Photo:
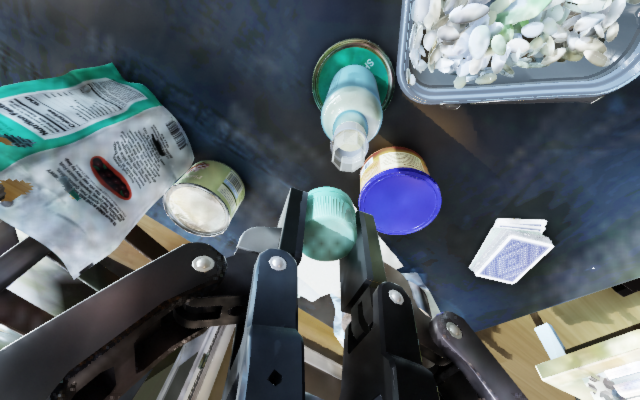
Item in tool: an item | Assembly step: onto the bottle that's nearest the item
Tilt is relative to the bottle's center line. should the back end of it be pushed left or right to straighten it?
left

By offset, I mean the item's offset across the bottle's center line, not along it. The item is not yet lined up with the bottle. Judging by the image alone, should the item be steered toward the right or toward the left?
Toward the right

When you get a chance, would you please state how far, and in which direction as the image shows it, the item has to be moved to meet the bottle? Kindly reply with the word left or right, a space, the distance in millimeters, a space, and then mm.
right 8.2 mm

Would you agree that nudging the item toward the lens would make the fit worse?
No

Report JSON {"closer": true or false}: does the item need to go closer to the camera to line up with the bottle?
{"closer": true}
